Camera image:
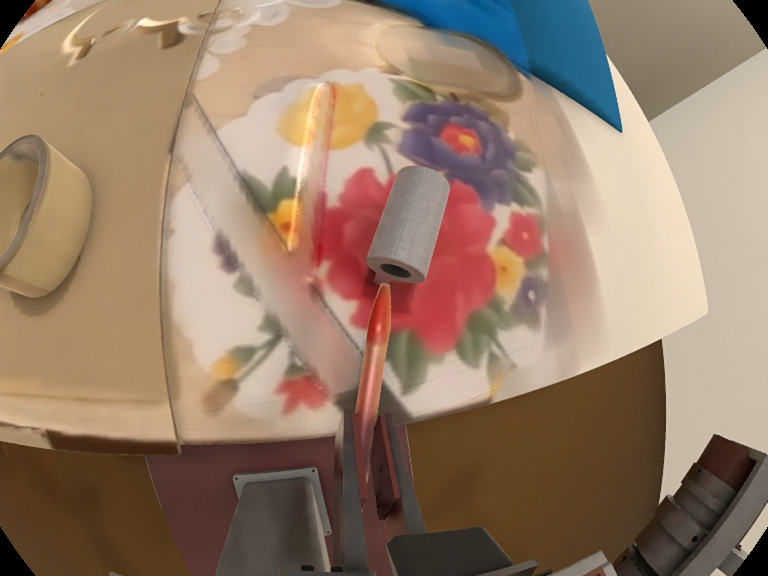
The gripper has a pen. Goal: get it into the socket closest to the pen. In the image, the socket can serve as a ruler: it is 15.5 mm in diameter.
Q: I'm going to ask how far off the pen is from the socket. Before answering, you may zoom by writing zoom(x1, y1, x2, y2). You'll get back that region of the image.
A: zoom(330, 230, 460, 360)
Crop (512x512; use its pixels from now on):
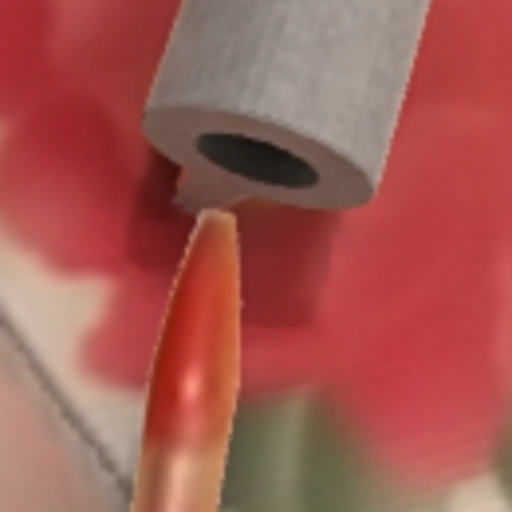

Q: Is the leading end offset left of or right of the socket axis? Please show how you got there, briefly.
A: Leading end at (218, 214), socket at (256, 161)
Gap along the axis ≈ 6.7 mm
Pushed straight in, it lands at (234, 164)
Its miss has a component of 20.0 px left
Scale that way ≈ 8.25 px/mm
Offset = 20.0 / 8.25 = 2.4 mm
=> Left

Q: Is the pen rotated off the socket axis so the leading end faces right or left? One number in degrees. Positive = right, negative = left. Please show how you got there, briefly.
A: Leading end at (218, 214)
30 mm back along its center line: (182, 461)
If it were straight, that would be at (141, 451)
The difference has a component of 41.5 px right
At about 8.56 px/mm, that's 41.5 / 8.56 = 4.8 mm
Its back end leans asin(4.8 / 30) = 9° that way, so its leading end points left
=> -9

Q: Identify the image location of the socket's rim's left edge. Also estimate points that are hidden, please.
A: (193, 141)

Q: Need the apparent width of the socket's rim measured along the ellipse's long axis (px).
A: 132 px

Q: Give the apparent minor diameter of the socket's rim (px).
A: 41 px

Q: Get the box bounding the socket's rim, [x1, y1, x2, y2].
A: [193, 132, 319, 188]

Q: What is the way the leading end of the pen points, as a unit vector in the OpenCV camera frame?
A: [0.14, -0.96, 0.23]
